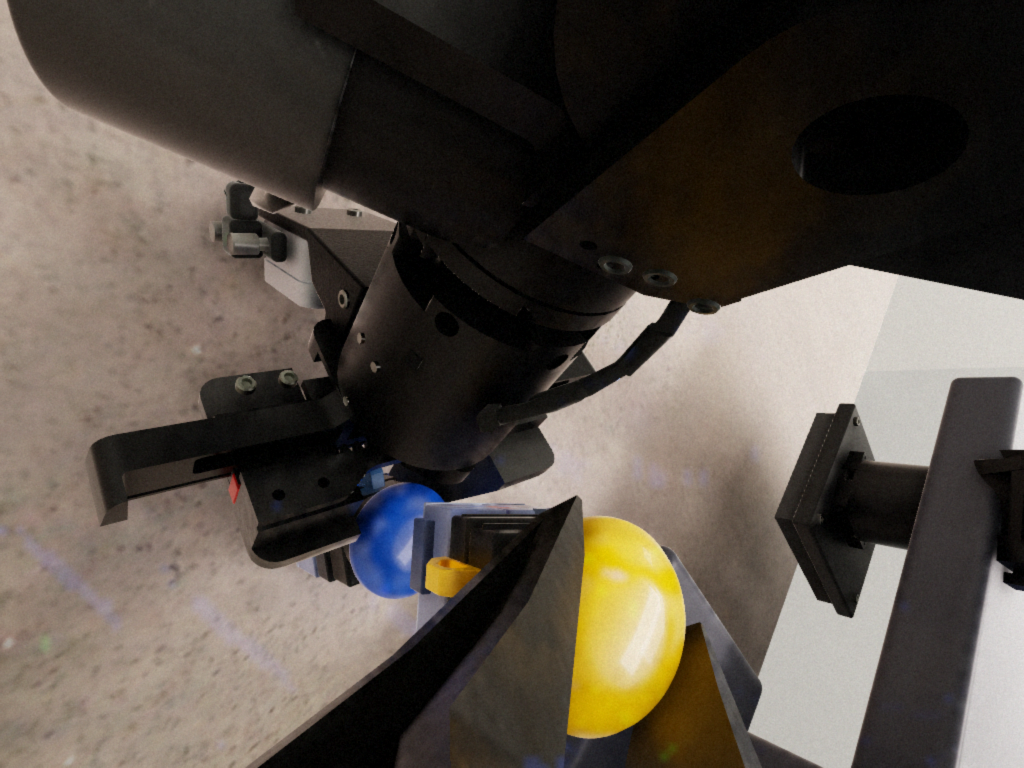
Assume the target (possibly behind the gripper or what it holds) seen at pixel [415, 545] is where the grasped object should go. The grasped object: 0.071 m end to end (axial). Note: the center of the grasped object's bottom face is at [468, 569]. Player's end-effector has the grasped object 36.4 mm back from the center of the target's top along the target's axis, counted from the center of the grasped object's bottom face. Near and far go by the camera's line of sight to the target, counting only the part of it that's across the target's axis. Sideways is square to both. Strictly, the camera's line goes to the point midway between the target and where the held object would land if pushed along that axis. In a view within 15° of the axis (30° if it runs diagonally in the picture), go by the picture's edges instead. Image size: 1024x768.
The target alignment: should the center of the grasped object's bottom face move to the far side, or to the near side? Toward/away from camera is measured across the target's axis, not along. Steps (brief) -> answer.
Leading end at [468, 569], target at [415, 545]
Gap along the axis ≈ 36.4 mm
Pushed straight on, it lands at [405, 544]
Its miss has a component of 9.7 px to the near side
Scale that way ≈ 2.42 px/mm
Offset = 9.7 / 2.42 = 4.0 mm
Answer: far side

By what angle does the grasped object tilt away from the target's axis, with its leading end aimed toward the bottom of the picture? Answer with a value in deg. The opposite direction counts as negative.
0

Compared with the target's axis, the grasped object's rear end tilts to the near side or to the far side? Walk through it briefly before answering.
Leading end at [468, 569]
50 mm back along its center line: [564, 606]
If it were straight, that would be at [598, 622]
The difference has a component of 32.3 px to the near side
At about 2.95 px/mm, that's 32.3 / 2.95 = 10.9 mm
Its rear end leans asin(10.9 / 50) = 13° that way, so its leading end points to the far side
Answer: near side
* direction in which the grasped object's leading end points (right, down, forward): [-0.49, 0.13, 0.86]
